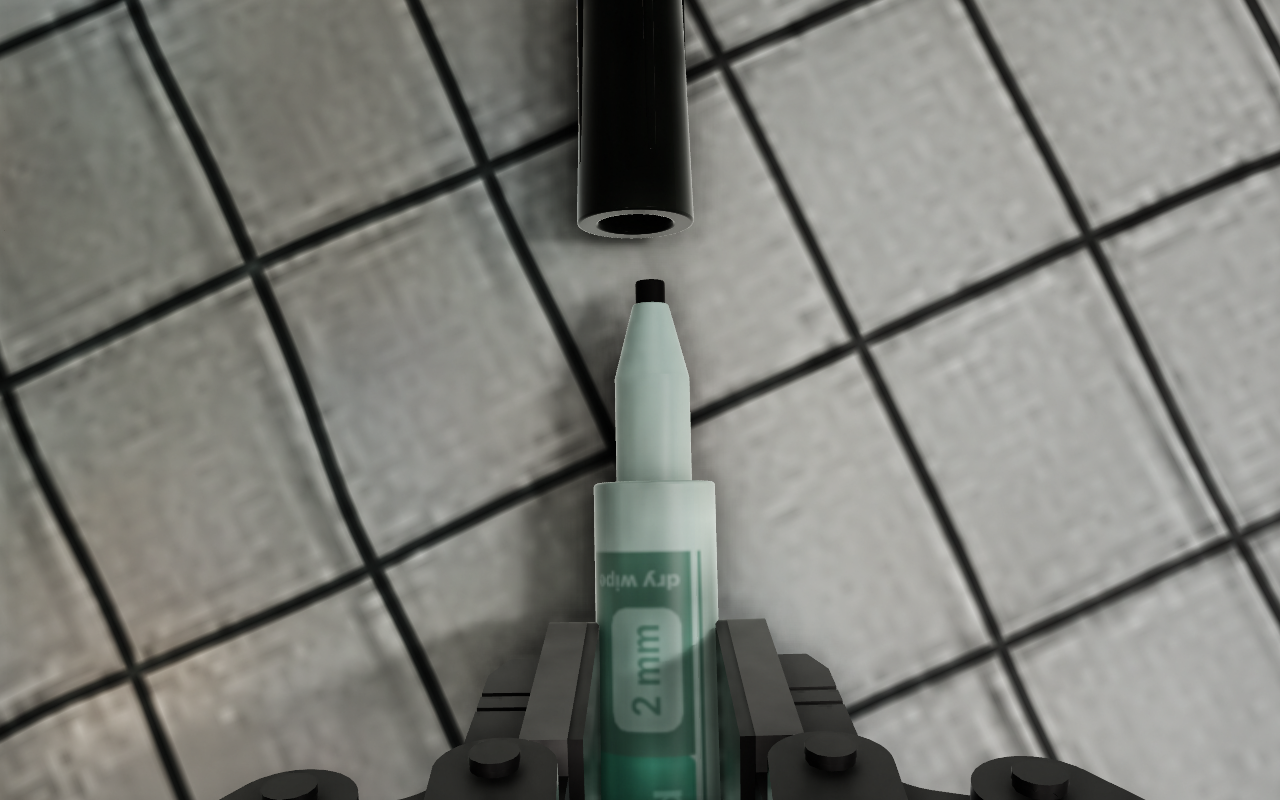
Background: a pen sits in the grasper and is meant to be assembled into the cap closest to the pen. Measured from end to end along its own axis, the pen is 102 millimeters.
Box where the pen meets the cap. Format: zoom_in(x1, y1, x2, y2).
zoom_in(430, 170, 810, 550)
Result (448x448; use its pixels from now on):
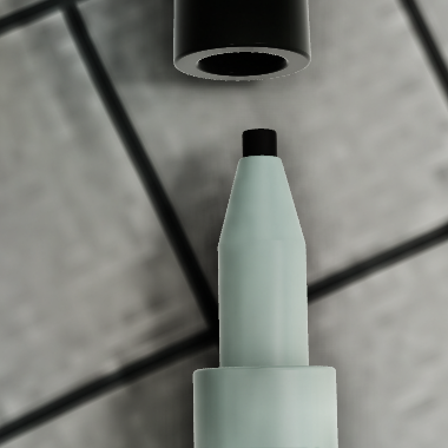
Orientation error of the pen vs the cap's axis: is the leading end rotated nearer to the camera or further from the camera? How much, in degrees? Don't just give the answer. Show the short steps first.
If it were straight, the pen would be seen about 78° from end-on
It's seen about 78° from end-on
Its rear end leans 78 - 78 = 0°
Final answer: 0°
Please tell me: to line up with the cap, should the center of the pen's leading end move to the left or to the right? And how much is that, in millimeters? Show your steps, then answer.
Leading end at [259, 132], cap at [242, 64]
Gap along the axis ≈ 8.0 mm
Pushed straight in, it lands at [257, 64]
Its miss has a component of 15.6 px to the right
Scale that way ≈ 8.66 px/mm
Offset = 15.6 / 8.66 = 1.8 mm
Final answer: left, 1.8 mm
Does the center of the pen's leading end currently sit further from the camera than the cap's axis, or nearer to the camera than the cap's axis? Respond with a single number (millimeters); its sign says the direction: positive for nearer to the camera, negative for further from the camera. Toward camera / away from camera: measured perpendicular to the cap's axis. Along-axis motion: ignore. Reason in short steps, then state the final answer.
Leading end at [259, 132], cap at [242, 64]
Gap along the axis ≈ 8.0 mm
Pushed straight in, it lands at [257, 64]
Its miss has a component of 0.2 px further from the camera
Scale that way ≈ 2.22 px/mm
Offset = 0.2 / 2.22 = 0.1 mm
Final answer: -0.1
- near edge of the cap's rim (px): [241, 52]
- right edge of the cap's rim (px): [286, 63]
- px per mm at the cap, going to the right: 8.7
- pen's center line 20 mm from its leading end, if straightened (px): [263, 305]
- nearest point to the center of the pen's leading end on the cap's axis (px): [243, 132]
